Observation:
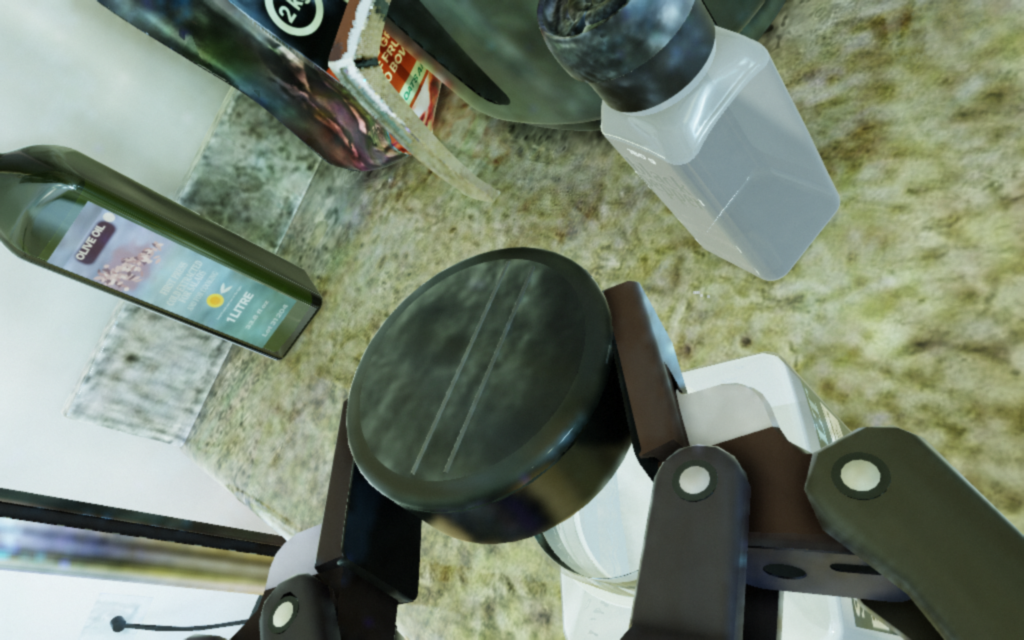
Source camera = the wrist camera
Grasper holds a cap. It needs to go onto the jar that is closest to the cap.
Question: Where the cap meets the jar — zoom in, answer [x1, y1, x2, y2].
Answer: [400, 110, 930, 640]
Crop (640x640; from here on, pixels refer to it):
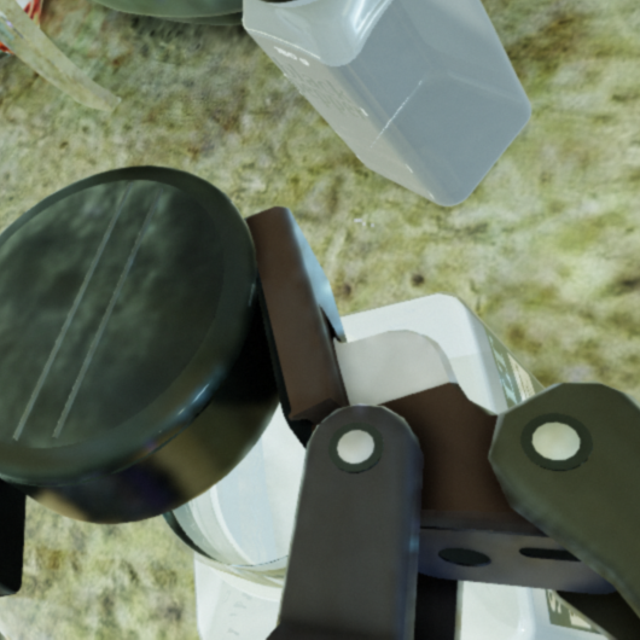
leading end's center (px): (137, 361)
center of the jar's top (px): (243, 436)
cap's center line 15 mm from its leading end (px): (93, 315)
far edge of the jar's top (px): (153, 394)
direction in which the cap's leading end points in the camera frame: [0.45, 0.57, 0.69]
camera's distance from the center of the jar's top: 15.3 cm
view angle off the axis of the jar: 33°
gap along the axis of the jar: 30.9 mm
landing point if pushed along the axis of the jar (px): (232, 406)
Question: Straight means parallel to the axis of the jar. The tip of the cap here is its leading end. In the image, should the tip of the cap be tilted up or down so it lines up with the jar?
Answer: up
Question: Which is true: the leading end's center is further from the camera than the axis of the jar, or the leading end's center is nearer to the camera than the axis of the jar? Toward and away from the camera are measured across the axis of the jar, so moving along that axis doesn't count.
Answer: further
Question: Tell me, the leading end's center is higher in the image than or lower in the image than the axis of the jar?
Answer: higher
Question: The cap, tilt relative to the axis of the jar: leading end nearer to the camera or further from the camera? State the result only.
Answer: further
